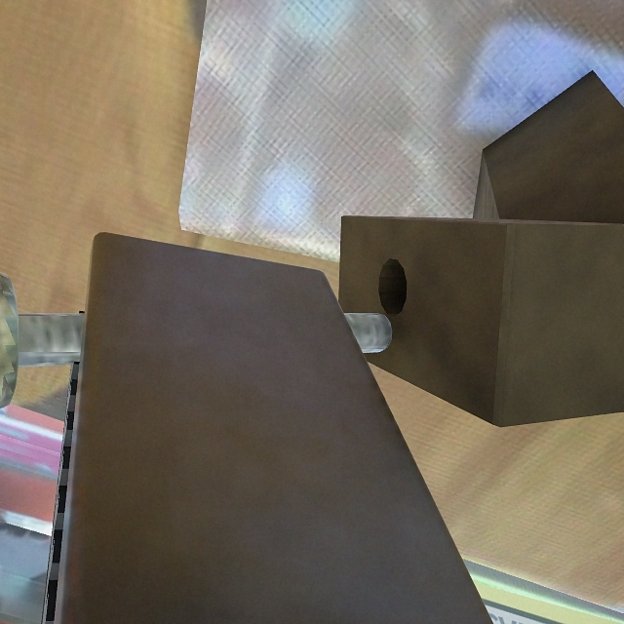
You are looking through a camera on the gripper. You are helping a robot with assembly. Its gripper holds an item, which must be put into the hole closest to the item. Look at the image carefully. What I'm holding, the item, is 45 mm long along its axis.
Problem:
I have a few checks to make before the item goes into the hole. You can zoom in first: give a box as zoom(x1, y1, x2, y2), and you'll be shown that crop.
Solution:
zoom(280, 230, 500, 450)
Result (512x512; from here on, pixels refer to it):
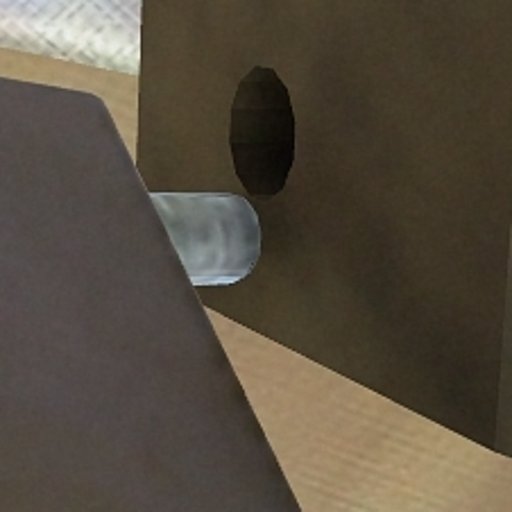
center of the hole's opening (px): (261, 133)
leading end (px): (237, 237)
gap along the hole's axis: 0.0018 m
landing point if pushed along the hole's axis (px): (267, 236)
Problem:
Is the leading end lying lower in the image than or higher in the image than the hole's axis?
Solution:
lower
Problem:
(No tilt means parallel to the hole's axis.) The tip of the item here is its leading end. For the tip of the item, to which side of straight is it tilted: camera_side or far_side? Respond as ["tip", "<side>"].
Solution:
["tip", "far_side"]
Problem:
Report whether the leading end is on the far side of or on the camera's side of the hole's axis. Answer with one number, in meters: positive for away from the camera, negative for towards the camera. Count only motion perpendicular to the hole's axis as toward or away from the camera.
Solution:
-0.0003
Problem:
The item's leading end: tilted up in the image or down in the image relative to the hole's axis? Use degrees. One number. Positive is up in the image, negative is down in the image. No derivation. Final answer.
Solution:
-2
